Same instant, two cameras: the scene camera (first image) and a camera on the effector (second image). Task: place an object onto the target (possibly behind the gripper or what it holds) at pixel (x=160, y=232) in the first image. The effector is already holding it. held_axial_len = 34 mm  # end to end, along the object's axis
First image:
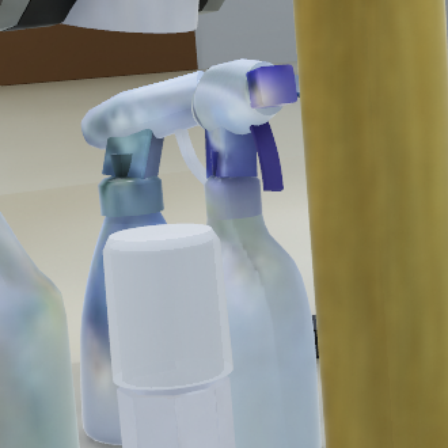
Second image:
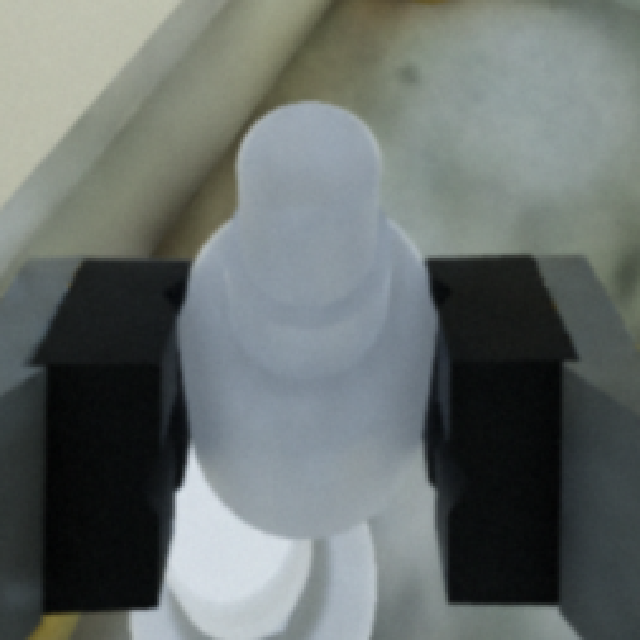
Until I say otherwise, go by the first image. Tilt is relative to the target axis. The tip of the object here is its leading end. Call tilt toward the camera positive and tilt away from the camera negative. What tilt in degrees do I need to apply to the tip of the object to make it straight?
+8°

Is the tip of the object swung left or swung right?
It's swung left.

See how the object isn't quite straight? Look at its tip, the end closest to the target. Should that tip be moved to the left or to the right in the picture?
Right

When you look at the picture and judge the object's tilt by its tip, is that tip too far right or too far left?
The tip is too far left.

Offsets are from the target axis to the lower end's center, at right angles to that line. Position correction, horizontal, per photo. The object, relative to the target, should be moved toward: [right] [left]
Right

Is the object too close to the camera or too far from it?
Too close

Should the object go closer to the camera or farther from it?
Farther
